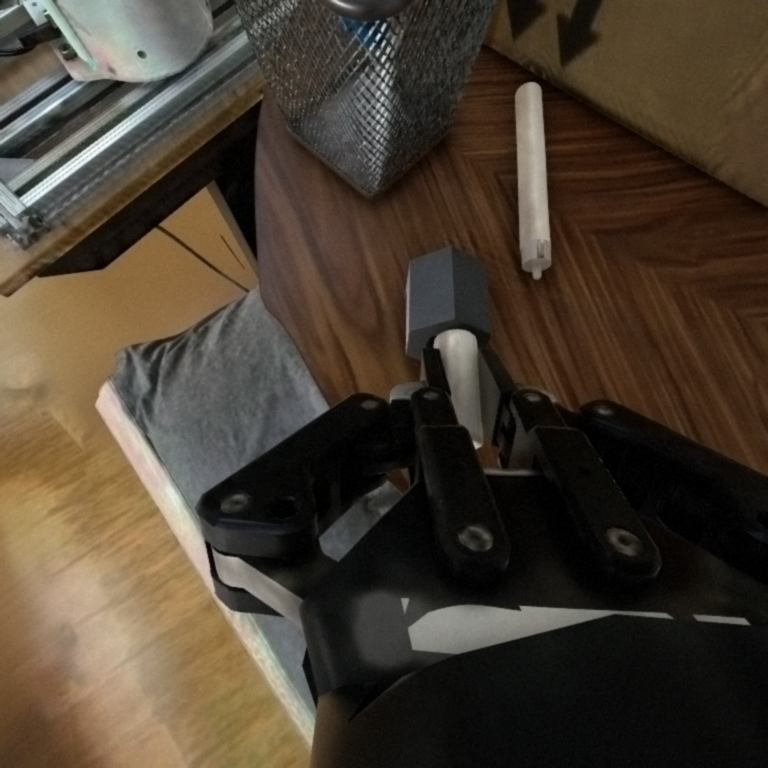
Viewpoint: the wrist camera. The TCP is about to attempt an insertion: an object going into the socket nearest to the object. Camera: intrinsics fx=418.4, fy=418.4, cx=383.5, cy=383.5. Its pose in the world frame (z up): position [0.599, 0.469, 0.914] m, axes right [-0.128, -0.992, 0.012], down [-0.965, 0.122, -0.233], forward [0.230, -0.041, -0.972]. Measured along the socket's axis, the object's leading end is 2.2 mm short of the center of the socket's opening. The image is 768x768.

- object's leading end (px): (454,338)
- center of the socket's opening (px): (447,345)
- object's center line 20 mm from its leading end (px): (456,382)
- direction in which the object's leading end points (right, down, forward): [0.02, -0.92, 0.39]
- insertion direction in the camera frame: [0.04, -0.89, 0.45]
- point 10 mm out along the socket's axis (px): (447,365)
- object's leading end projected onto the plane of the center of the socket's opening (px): (454,334)
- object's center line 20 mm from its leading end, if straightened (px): (456,381)
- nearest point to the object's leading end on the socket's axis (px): (447,349)
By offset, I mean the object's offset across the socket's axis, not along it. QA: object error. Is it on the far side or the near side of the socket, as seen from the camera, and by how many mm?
Near side, 8.6 mm
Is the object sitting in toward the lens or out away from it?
in
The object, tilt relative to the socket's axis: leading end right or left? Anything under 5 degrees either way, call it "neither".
neither
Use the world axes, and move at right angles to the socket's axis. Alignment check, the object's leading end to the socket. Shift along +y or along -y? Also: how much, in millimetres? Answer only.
1.9 mm +y
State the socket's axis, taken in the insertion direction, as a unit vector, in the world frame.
[0.96, -0.17, -0.23]
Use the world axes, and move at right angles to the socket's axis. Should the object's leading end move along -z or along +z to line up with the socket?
-z
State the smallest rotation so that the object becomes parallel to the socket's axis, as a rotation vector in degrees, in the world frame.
[0, 4, -1]
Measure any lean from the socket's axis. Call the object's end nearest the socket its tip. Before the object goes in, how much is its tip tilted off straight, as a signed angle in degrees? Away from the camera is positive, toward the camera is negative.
-4.0°
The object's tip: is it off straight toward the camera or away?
Toward, by 4.0°.
